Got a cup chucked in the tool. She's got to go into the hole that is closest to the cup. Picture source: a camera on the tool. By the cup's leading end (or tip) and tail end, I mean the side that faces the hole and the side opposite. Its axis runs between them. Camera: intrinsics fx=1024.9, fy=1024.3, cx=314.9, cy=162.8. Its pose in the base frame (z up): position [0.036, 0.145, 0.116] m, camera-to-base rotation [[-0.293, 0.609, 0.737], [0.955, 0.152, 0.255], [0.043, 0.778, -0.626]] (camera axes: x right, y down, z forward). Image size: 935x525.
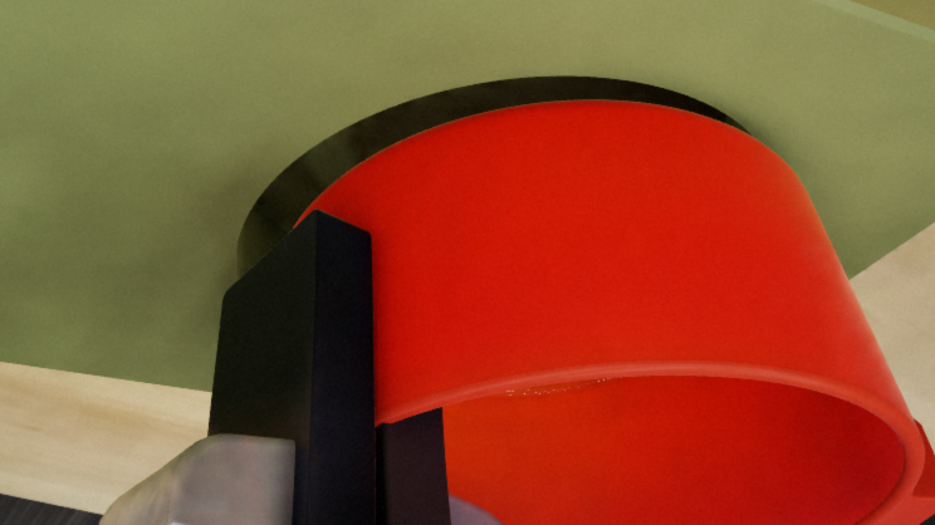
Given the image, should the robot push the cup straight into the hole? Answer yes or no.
No. Shift the cup 0.41 cm left. Then slide it straight in.
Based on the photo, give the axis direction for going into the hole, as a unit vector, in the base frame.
[0.00, 0.00, -1.00]
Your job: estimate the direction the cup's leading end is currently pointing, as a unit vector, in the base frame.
[0.00, 0.03, -1.00]
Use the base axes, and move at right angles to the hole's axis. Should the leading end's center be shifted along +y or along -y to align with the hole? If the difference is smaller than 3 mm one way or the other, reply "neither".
-y
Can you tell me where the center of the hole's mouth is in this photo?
[501, 259]
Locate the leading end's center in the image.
[533, 264]
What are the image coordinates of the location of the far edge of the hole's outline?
[527, 376]
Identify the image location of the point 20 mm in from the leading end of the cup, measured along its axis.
[558, 399]
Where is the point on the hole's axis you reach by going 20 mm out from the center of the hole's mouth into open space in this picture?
[526, 392]
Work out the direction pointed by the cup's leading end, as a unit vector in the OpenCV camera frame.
[-0.02, -0.77, 0.63]
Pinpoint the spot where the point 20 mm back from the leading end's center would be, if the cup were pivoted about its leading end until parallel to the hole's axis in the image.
[561, 399]
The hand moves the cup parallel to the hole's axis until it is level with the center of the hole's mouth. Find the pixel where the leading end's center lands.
[531, 256]
